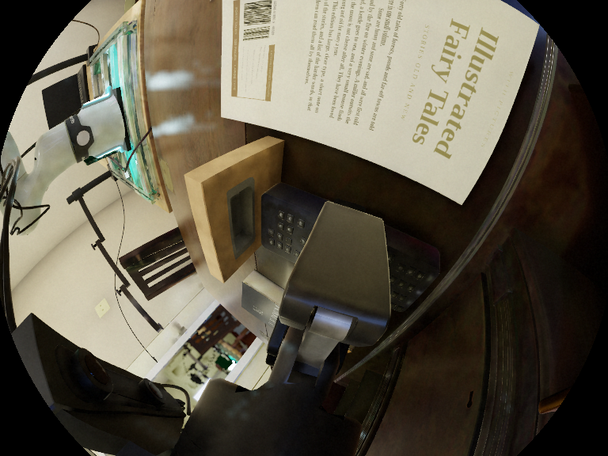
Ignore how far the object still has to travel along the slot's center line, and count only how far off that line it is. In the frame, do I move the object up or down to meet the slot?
down

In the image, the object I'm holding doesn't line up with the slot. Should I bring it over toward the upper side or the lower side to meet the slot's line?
lower

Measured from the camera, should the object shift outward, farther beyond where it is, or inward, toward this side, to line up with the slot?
Inward

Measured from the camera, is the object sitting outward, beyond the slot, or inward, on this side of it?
Outward

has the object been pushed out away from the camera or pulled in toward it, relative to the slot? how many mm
pushed out away from the camera, 9.0 mm
